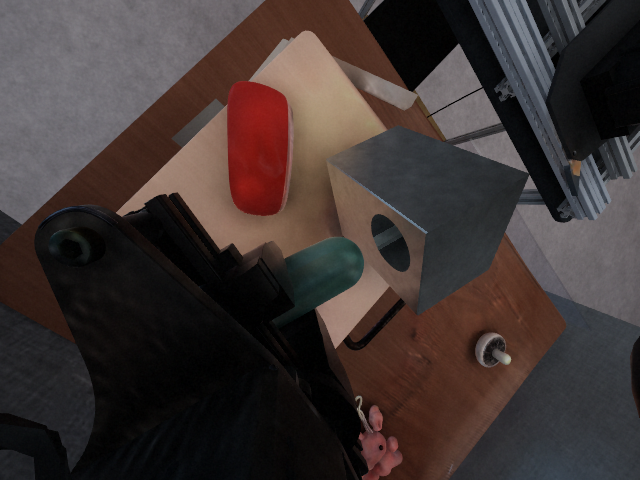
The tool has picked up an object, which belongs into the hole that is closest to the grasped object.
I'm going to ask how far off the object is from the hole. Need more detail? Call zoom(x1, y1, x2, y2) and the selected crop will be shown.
zoom(280, 140, 460, 320)
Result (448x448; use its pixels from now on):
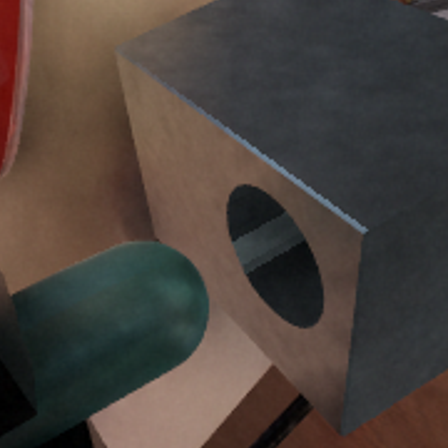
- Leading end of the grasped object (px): [200, 275]
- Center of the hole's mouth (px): [270, 258]
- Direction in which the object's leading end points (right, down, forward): [0.88, -0.48, -0.03]
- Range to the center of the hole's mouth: 11.0 cm
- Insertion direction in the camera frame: [0.87, -0.46, 0.18]
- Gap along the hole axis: 11.7 mm
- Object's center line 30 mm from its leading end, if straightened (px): [45, 362]
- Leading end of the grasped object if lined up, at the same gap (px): [213, 290]
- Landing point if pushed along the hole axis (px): [257, 243]
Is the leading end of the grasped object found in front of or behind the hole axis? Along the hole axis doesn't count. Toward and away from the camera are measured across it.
Behind
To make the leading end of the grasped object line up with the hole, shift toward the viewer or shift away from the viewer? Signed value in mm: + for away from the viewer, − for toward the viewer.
-1.9
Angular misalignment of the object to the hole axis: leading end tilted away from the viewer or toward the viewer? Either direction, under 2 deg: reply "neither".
Toward
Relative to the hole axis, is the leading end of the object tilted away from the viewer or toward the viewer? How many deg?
Toward, 13 deg
